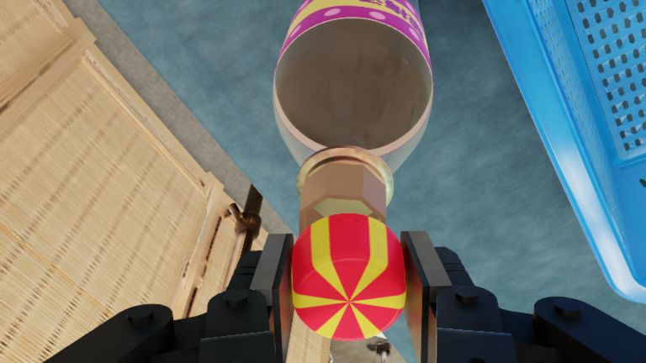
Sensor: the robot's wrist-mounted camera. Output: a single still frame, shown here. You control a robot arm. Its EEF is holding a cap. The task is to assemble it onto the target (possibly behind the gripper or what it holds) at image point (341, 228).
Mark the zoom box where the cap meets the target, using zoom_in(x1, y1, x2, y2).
zoom_in(200, 143, 420, 363)
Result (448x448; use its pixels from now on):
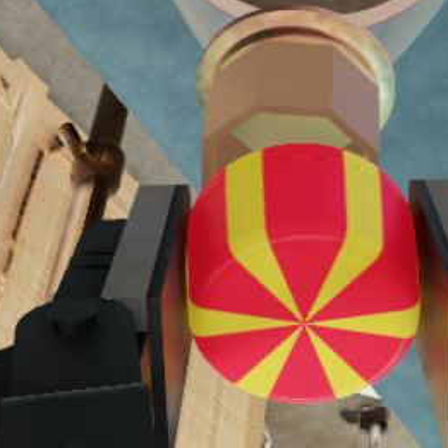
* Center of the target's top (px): (288, 173)
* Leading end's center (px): (300, 237)
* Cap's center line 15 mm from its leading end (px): (303, 308)
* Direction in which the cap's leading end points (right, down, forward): [0.01, -0.47, 0.88]
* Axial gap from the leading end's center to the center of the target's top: 5 mm
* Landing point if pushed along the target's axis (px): (301, 212)

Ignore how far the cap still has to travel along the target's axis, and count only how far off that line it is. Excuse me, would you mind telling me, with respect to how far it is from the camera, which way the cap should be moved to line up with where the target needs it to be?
Nearer the camera

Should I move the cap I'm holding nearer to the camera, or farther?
I should move it nearer.

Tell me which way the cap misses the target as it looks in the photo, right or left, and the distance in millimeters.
Right, 2 millimeters

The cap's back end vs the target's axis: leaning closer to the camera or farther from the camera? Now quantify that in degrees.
Closer, 10°

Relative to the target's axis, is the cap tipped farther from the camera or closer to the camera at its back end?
Closer

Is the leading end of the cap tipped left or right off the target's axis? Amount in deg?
Left, 4°
